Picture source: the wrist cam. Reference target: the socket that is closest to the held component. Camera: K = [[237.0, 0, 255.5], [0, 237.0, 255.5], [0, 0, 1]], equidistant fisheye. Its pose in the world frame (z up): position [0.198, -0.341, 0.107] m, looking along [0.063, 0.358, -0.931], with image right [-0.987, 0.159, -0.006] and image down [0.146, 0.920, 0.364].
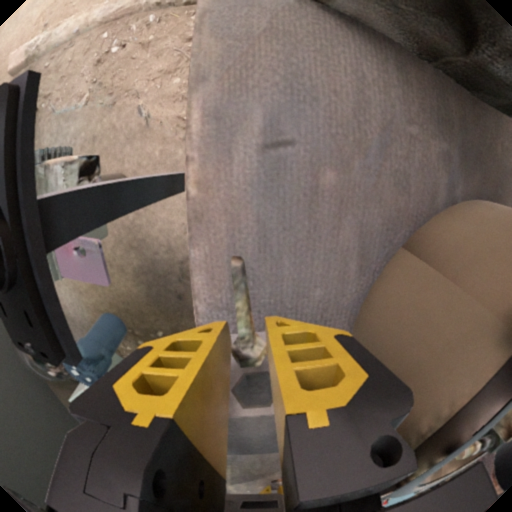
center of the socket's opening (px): [256, 389]
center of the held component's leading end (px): [249, 354]
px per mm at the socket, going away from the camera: 1.7
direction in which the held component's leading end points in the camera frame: [0.11, 0.88, 0.47]
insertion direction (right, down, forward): [0.10, 0.93, 0.36]
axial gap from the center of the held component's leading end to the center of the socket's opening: 15.8 mm
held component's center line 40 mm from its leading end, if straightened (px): [235, 269]
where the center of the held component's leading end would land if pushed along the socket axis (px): [253, 377]
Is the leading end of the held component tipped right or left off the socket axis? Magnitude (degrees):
right, 1.2°
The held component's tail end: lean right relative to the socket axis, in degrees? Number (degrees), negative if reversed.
-1.2
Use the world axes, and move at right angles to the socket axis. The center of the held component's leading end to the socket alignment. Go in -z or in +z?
+z
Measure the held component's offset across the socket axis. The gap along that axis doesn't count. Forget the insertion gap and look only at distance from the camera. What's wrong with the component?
Too far from the camera.
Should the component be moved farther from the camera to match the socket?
No
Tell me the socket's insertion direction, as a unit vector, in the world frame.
[0.05, 1.00, 0.00]
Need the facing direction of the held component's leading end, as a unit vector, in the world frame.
[0.05, 0.99, -0.11]
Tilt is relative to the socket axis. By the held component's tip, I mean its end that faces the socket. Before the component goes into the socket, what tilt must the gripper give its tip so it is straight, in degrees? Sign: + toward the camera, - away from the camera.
+6.5°
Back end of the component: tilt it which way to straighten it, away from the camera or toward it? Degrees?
Away from the camera, 6.5°
